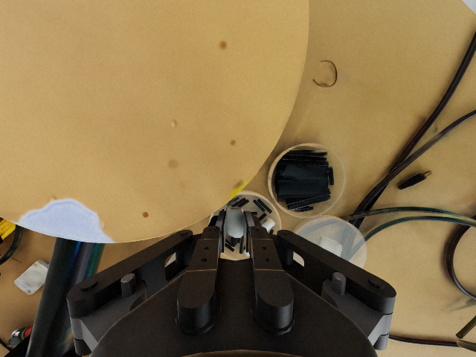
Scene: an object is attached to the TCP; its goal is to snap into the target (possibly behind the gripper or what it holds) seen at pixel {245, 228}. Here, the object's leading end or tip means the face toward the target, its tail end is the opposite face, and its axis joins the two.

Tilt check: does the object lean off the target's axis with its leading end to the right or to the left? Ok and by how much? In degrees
0°
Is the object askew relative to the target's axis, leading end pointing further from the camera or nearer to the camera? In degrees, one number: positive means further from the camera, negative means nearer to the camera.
0
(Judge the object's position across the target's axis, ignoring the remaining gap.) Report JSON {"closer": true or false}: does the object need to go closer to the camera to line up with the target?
{"closer": false}
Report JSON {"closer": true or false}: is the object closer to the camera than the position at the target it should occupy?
{"closer": true}
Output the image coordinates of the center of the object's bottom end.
(234, 220)
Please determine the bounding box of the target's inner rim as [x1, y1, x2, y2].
[209, 194, 280, 260]
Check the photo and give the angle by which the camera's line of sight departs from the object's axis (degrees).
24°
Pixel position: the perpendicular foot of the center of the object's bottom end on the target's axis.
(246, 241)
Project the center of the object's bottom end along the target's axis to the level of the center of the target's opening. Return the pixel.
(234, 210)
